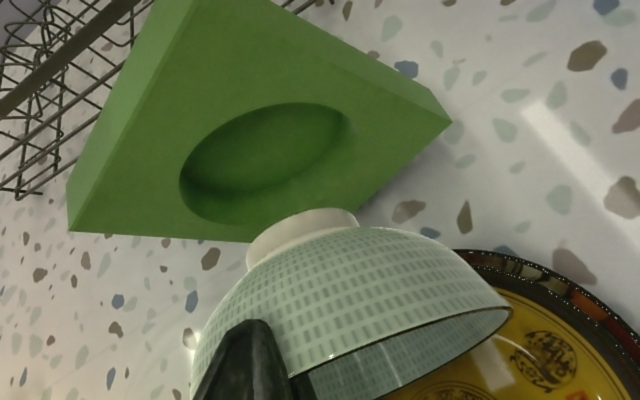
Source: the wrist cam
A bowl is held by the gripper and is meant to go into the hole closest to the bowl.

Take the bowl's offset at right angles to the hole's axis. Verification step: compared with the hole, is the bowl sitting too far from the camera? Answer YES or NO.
YES
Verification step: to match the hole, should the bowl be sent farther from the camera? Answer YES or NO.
NO
